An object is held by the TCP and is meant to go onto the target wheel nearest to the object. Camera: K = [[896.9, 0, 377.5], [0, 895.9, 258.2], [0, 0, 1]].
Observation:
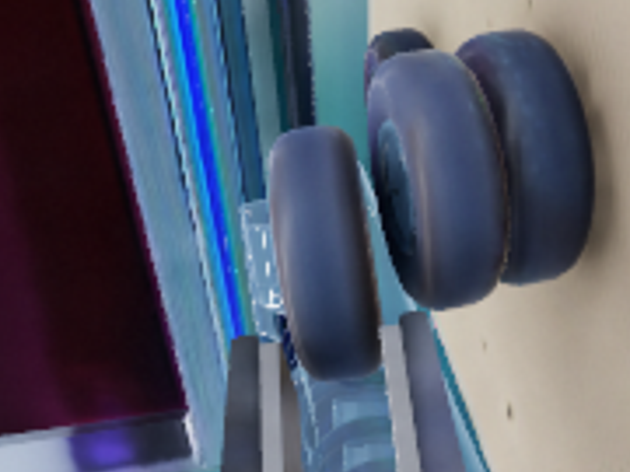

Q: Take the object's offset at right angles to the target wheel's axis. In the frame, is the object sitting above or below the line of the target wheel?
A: Below
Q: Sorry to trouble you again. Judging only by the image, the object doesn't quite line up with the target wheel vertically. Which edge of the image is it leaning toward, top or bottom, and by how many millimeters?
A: Bottom, 9.5 mm
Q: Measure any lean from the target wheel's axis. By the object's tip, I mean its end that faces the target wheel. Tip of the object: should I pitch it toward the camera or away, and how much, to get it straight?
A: Away, 10°
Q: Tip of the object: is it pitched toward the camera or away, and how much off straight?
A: Toward, 10°
